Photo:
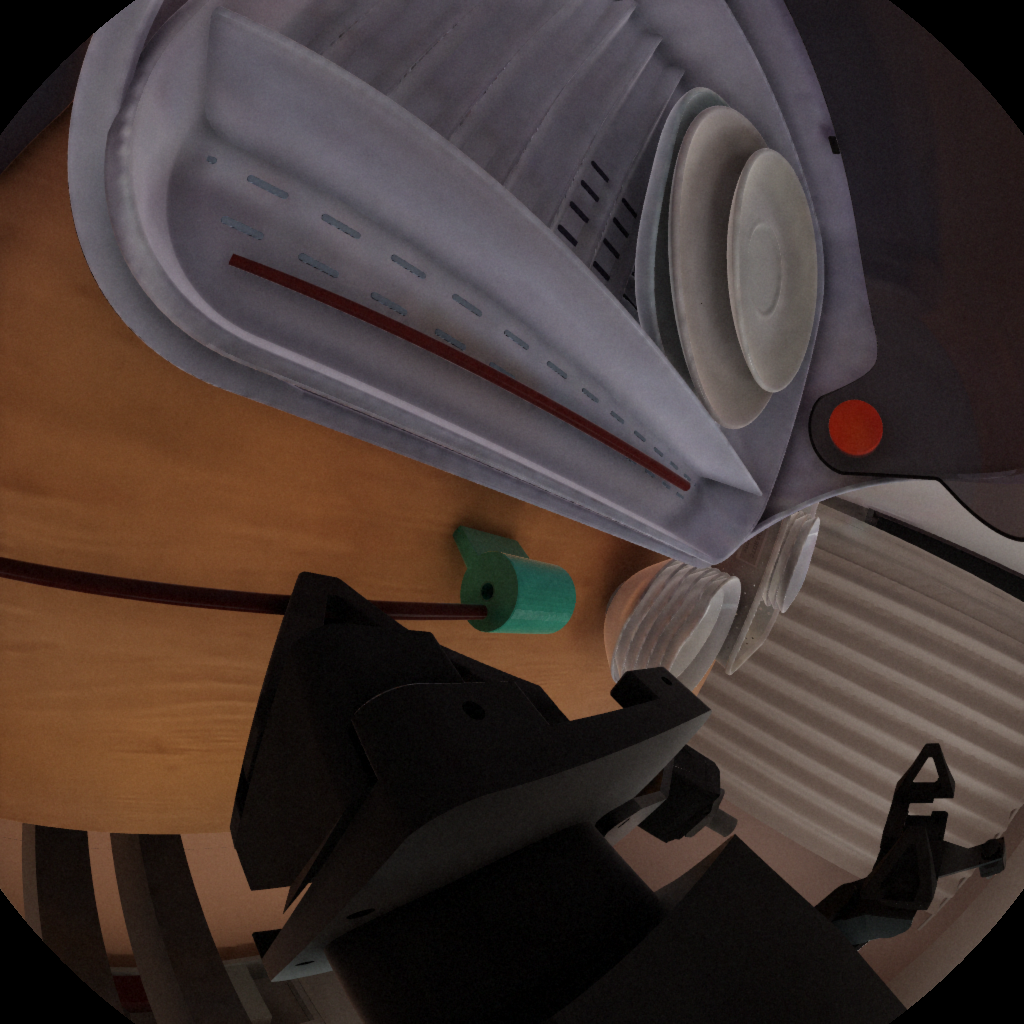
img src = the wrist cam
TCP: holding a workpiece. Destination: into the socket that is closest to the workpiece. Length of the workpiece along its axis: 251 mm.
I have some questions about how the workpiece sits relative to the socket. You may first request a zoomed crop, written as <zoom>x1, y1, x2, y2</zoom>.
<zoom>420, 570, 520, 670</zoom>
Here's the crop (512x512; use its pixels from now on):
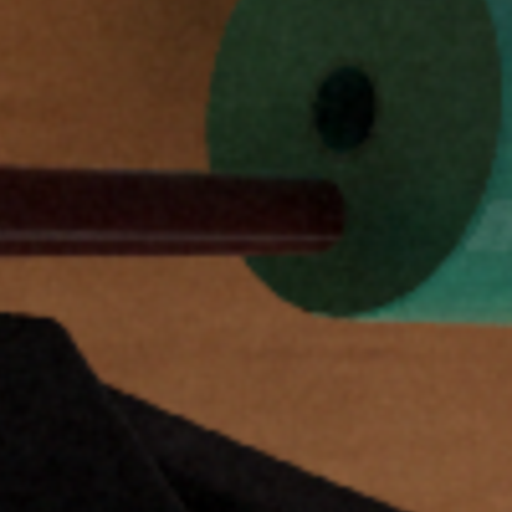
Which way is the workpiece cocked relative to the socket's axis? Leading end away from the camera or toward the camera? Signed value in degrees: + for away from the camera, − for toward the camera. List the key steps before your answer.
If it were straight, the workpiece would be seen about 46° from end-on
It's seen about 41° from end-on
Its tail end leans 46 - 41 = 5° toward the camera, so its leading end points away from the camera
=> 5
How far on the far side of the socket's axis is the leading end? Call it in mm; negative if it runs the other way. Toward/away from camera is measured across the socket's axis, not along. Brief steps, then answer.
Leading end at x=316, y=214, socket at x=344, y=109
Gap along the axis ≈ 4.3 mm
Pushed straight in, it lands at x=353, y=217
Its miss has a component of 20.2 px toward the camera
Scale that way ≈ 8.52 px/mm
Offset = 20.2 / 8.52 = 2.4 mm
=> -2.4
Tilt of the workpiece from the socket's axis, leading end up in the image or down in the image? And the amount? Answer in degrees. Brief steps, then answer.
Leading end at x=316, y=214
30 mm back along its center line: x=40, y=211
If it were straight, that would be at x=22, y=185
The difference has a component of 23.1 px down in the image
At about 13.76 px/mm, that's 23.1 / 13.76 = 1.7 mm
Its tail end leans asin(1.7 / 30) = 3° that way, so its leading end points up in the image
=> up, 3 degrees
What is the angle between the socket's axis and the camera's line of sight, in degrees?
45 degrees
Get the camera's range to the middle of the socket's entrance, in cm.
18.9 cm
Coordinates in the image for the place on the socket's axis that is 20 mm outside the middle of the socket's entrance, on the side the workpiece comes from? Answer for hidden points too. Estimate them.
x=164, y=83
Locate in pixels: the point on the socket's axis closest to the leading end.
x=308, y=104
